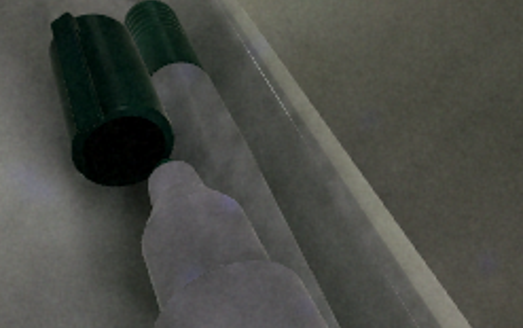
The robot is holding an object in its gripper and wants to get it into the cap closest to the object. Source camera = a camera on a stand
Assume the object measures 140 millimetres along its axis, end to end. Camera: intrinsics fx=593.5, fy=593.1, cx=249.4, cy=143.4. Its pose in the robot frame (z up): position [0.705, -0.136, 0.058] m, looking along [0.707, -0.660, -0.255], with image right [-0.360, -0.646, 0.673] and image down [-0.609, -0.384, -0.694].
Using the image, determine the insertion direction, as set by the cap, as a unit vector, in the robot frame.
[1.00, 0.00, 0.01]

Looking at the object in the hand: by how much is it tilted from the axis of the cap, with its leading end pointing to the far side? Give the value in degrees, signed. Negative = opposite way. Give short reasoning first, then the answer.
If it were straight, the object would be seen about 43° from end-on
It's seen about 37° from end-on
Its rear end leans 43 - 37 = 6° to the near side, so its leading end points to the far side
So: 6

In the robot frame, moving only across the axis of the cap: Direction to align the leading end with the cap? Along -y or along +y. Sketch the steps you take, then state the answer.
Move right ≈ -5.0 mm, along [-0.01, -0.58, 0.81]
Move to the far side ≈ 5.9 mm, along [0.00, -0.81, -0.58]
y: -5.0 × -0.58 + 5.9 × -0.81 = -1.9 mm
So: -y

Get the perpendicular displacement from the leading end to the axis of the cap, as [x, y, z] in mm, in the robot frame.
[0.1, -1.8, -7.5]

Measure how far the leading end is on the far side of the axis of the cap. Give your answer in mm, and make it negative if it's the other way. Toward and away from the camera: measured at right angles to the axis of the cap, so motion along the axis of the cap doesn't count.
-5.9

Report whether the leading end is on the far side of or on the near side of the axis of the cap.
Near side
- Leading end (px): [165, 164]
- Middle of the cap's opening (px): [125, 149]
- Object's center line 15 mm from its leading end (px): [192, 230]
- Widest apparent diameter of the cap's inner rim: 84 px
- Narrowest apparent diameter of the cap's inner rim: 62 px
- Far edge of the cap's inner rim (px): [136, 177]
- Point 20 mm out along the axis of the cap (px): [153, 235]
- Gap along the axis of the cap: 13.0 mm
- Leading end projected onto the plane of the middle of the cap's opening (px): [145, 113]
